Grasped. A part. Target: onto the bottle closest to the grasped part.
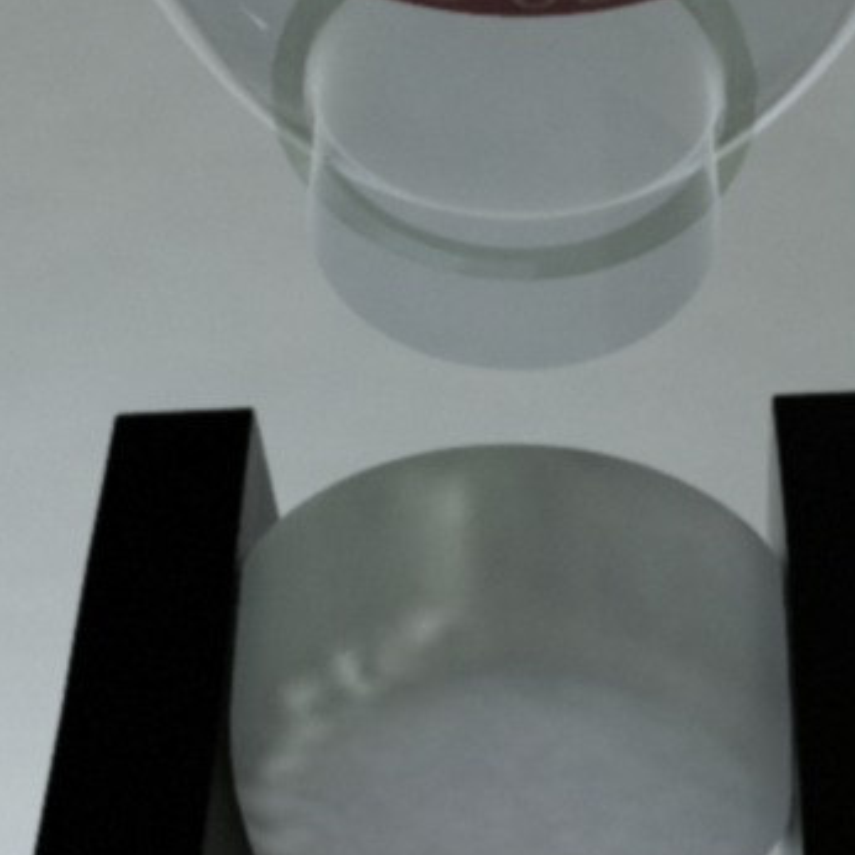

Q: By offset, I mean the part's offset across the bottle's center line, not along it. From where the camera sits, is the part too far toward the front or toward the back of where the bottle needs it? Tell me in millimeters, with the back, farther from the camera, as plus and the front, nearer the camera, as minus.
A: +6 mm
